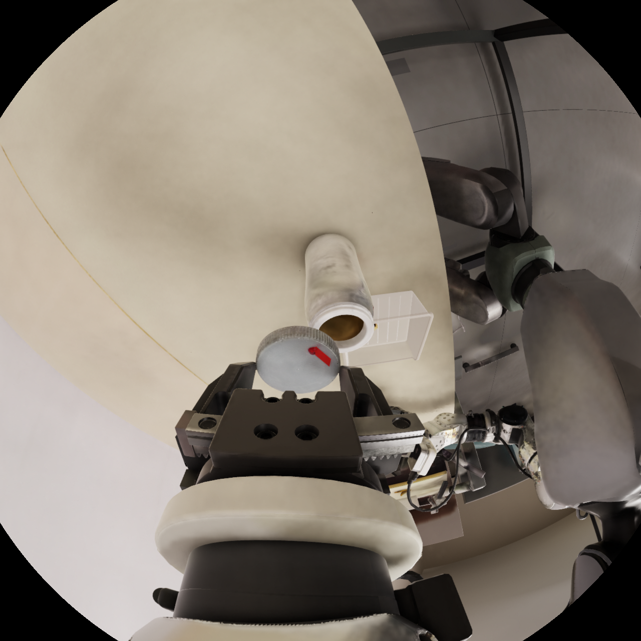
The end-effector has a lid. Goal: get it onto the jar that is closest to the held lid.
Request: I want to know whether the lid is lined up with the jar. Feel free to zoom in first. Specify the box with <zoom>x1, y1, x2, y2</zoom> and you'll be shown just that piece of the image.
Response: <zoom>120, 230, 360, 470</zoom>
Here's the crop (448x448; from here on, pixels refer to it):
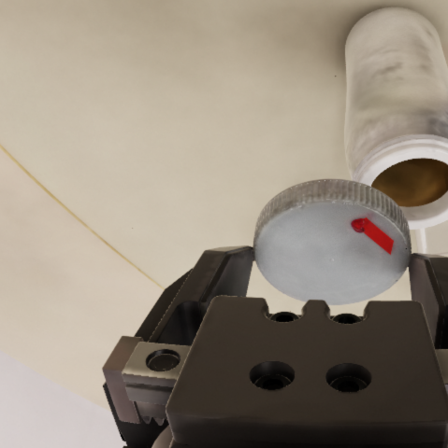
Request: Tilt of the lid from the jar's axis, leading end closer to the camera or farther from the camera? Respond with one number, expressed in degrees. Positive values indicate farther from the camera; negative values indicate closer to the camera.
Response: 6.2
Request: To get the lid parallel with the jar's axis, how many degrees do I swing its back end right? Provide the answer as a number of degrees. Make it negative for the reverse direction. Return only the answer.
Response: -0.7
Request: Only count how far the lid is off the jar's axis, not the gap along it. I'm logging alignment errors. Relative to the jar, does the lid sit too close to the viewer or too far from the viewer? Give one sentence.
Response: It sits too close to the viewer.
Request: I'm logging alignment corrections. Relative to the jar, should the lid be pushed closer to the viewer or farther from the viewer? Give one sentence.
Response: It should be pushed farther from the viewer.
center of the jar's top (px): (414, 192)
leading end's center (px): (332, 238)
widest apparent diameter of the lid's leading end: 155 px
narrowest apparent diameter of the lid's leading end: 109 px
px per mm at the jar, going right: 2.7
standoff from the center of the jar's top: 23 mm
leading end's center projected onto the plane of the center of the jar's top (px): (333, 187)
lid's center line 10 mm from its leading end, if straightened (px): (332, 263)
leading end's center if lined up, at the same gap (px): (422, 242)
